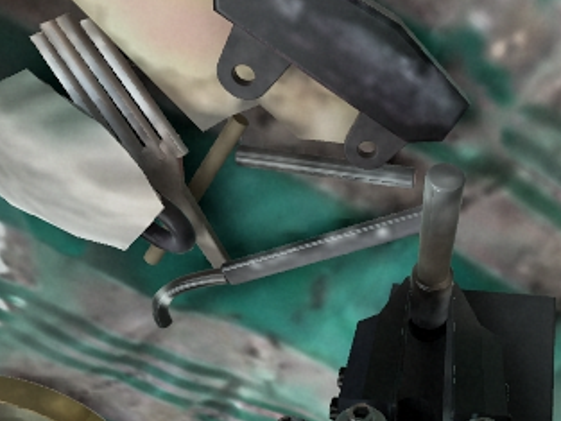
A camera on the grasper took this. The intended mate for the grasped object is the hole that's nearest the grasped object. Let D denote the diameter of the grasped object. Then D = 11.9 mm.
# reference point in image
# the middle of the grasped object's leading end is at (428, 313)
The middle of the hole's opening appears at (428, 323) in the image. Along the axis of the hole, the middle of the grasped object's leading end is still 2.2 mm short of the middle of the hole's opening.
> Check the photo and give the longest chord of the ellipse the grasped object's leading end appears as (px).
39 px
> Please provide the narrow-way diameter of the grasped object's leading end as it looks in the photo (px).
33 px
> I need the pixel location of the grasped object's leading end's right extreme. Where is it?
(447, 311)
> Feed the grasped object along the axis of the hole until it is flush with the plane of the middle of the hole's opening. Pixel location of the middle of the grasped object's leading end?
(429, 317)
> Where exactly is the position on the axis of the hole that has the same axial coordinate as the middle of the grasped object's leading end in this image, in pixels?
(428, 320)
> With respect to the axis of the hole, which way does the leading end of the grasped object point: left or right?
Left
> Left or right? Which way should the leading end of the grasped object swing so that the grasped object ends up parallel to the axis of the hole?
Right
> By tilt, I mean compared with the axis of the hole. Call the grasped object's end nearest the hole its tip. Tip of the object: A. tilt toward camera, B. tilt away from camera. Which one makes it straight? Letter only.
A
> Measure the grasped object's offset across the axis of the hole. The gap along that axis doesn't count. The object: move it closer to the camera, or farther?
Closer
